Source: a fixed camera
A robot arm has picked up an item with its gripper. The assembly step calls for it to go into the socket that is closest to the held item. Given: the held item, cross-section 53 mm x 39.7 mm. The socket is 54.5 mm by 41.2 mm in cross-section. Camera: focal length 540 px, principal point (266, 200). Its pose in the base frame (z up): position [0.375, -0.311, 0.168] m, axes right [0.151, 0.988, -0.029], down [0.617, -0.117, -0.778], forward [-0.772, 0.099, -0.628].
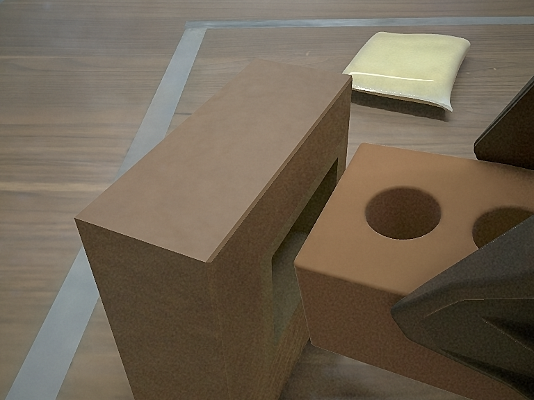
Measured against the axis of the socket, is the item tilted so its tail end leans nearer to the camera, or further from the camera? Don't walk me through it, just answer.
Nearer

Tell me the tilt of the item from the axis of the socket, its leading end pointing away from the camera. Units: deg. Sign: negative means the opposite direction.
5.3

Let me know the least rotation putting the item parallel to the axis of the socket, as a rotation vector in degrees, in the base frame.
[-5, 3, 2]

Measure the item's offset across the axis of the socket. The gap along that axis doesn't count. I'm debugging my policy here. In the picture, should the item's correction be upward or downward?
Downward

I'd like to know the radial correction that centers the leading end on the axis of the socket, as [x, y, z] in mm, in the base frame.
[-3.0, 2.1, -10.6]

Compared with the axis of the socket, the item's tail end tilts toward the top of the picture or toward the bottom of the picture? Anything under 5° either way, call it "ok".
ok

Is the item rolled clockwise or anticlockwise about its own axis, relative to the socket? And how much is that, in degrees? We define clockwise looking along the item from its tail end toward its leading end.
Anticlockwise, 7.5°

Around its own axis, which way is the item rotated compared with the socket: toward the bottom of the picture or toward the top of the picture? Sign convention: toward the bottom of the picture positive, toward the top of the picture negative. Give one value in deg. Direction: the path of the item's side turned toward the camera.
7.5

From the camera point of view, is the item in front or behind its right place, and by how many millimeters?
In front, 10.1 mm

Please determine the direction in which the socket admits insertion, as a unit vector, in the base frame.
[-0.56, -0.83, 0.00]
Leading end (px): (335, 241)
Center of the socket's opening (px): (307, 248)
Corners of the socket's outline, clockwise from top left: (338, 156), (332, 242), (274, 347), (271, 257)
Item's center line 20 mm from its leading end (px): (398, 256)
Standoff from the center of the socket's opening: 10.9 mm
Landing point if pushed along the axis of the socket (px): (303, 232)
